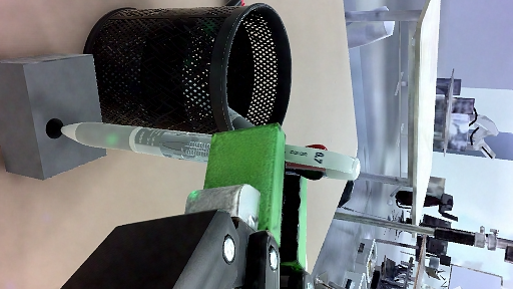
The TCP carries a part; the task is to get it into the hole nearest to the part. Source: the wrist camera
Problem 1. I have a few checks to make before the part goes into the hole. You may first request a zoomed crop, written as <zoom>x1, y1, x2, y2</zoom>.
<zoom>20, 60, 130, 170</zoom>
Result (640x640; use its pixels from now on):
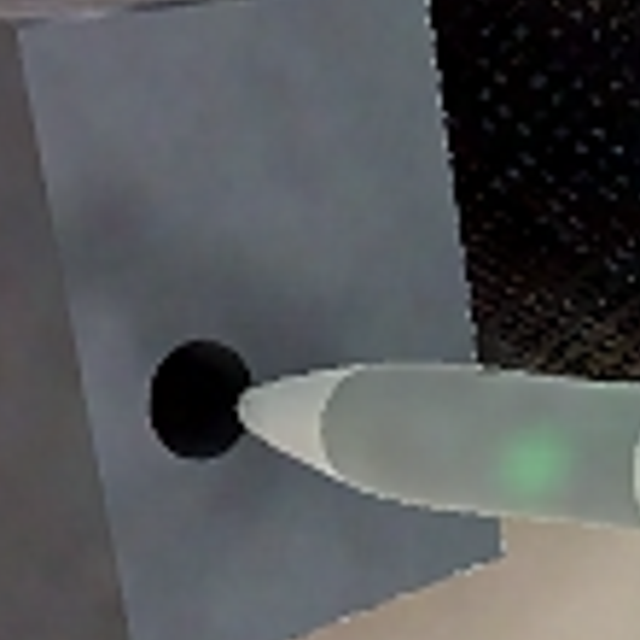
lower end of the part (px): (254, 409)
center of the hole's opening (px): (202, 400)
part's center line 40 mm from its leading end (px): (587, 453)
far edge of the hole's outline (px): (253, 407)
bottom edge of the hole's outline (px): (192, 460)
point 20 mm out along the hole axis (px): (372, 425)
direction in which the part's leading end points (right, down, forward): [-0.84, -0.10, 0.53]
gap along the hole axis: 6.5 mm
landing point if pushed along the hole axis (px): (200, 401)
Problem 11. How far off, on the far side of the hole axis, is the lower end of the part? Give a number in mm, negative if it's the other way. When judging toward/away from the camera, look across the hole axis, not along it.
-0.1
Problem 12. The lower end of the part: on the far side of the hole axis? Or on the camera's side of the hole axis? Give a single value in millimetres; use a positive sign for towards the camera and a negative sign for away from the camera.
0.1
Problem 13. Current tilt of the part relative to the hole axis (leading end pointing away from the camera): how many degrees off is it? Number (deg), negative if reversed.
5
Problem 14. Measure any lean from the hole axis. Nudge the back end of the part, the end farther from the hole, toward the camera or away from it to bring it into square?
Away from it
